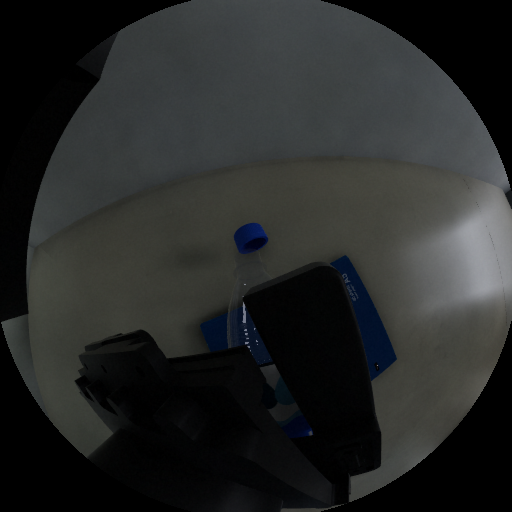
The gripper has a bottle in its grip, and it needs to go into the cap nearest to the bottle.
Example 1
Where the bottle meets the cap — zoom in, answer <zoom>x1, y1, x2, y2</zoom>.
<zoom>190, 210, 290, 310</zoom>
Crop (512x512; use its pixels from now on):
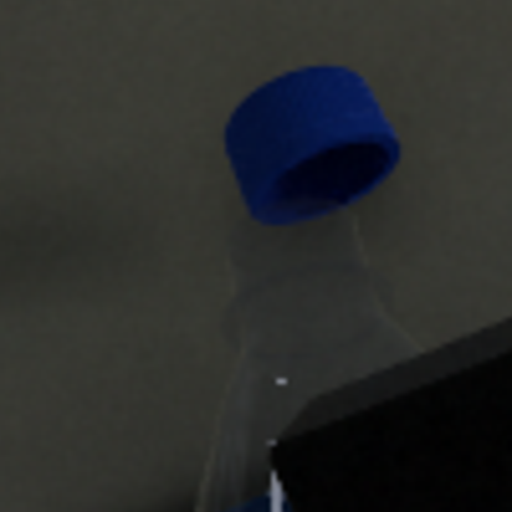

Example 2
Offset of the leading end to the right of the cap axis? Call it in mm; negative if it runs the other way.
-10

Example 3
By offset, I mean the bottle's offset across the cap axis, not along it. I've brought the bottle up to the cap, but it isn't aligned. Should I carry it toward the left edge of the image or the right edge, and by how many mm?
The right edge, 10 mm

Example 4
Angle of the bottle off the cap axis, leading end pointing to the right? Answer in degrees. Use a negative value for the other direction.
8

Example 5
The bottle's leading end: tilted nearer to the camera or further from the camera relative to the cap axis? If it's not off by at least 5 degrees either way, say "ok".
further

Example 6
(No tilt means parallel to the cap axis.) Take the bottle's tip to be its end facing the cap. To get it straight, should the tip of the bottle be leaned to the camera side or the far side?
Lean it 13° to the camera side.

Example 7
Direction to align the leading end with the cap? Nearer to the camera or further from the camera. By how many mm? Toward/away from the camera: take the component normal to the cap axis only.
Hard to tell from this view: probably between 9 mm nearer and 2 mm further. I'd look again from closer, or from another side.

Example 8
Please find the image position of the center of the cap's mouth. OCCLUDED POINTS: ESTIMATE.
(326, 181)

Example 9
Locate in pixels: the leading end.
(290, 238)

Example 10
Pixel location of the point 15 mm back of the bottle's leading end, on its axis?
(307, 305)

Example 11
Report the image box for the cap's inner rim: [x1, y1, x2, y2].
[262, 142, 389, 218]

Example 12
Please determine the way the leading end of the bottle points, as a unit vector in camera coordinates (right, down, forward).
[-0.22, -0.81, 0.55]

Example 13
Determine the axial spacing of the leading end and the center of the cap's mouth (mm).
7

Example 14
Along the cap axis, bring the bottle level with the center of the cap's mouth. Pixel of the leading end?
(277, 206)

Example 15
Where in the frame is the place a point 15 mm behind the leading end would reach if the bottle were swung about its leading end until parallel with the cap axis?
(321, 308)

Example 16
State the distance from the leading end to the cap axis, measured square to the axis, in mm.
11
